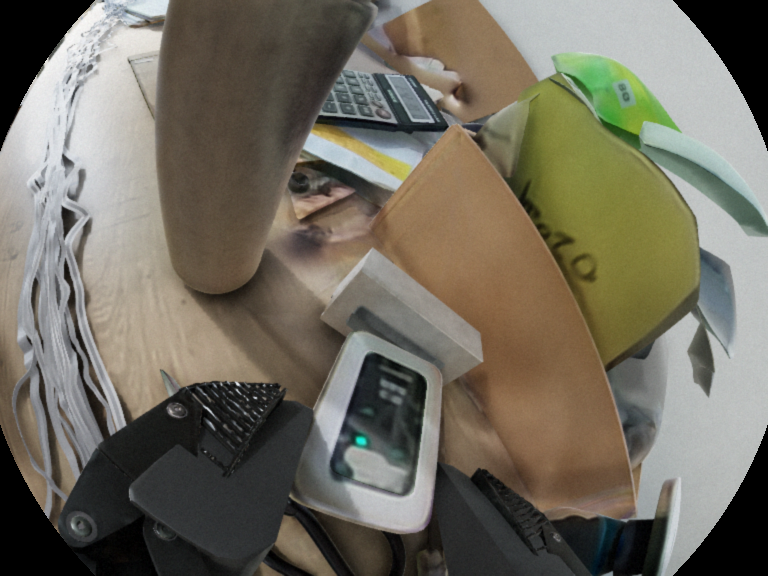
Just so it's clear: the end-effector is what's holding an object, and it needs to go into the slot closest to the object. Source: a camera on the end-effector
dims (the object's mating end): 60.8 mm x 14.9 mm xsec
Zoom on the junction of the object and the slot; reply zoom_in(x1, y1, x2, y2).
zoom_in(200, 266, 510, 576)
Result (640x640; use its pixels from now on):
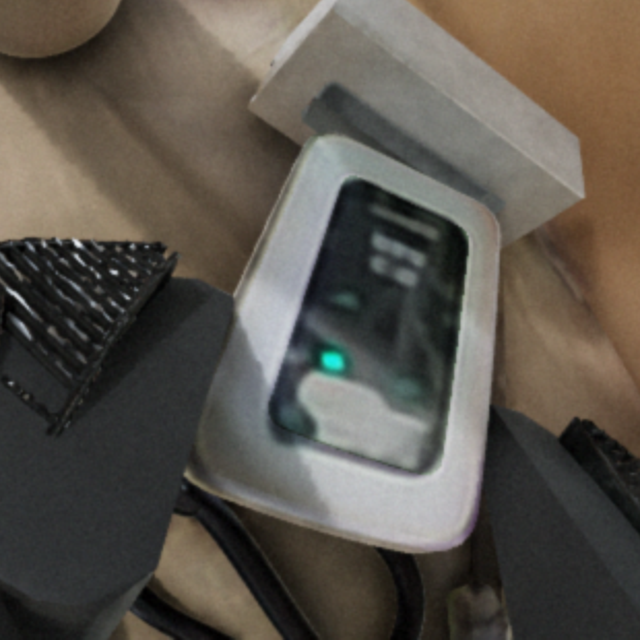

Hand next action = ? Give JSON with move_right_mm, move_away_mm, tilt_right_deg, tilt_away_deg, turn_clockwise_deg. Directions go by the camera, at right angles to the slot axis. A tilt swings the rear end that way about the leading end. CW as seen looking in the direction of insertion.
{"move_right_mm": 0.0, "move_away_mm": -6.4, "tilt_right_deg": 0, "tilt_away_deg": 0, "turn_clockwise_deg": 11}
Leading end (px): [402, 180]
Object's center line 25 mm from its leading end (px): [386, 248]
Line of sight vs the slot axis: 45°
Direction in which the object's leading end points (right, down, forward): [0.19, -0.53, 0.83]

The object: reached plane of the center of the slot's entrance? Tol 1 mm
Yes
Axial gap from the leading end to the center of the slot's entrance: 0.5 mm
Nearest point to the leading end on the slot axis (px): [405, 164]
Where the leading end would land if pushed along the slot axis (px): [402, 179]
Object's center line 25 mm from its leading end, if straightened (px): [387, 248]
